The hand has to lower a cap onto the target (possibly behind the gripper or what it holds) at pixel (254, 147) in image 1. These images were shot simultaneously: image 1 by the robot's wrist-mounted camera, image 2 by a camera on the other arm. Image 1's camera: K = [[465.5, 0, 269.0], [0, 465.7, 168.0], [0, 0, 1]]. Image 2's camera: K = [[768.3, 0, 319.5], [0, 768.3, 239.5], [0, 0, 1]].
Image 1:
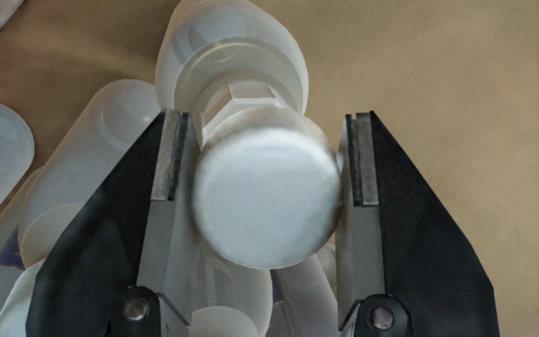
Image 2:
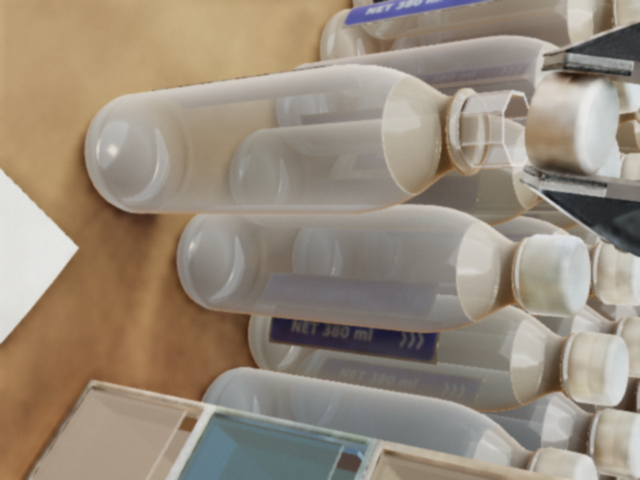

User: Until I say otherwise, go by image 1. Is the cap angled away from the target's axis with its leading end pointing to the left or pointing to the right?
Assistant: Right
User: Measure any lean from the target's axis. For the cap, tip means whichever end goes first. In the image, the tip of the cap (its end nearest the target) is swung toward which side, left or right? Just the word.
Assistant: right
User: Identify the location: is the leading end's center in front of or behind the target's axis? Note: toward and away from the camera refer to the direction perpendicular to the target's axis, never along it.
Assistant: Behind
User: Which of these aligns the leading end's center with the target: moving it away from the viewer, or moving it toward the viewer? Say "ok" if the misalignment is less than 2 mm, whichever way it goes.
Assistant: Toward
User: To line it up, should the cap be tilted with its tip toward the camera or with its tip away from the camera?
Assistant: Tilt it 7° with its tip toward the camera.
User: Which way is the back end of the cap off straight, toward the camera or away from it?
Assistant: Toward the camera, by 7°.
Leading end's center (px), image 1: (268, 173)
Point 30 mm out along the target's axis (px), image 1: (274, 204)
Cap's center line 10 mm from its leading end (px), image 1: (266, 189)
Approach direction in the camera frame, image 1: [-0.16, -0.40, 0.90]
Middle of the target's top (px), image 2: (518, 129)
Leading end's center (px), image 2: (547, 121)
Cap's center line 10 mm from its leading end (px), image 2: (576, 124)
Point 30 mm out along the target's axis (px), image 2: (610, 122)
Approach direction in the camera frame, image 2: [-0.80, -0.02, 0.60]
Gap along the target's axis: 9 mm
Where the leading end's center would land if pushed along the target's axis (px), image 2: (521, 123)
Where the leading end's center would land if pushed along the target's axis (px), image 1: (262, 158)
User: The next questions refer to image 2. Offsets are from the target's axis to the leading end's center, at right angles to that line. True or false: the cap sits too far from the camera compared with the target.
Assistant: True
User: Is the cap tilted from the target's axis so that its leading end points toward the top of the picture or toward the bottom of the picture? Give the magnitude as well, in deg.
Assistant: Up, 11°
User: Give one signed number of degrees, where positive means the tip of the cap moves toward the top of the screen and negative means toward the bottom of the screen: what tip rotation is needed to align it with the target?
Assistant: -11
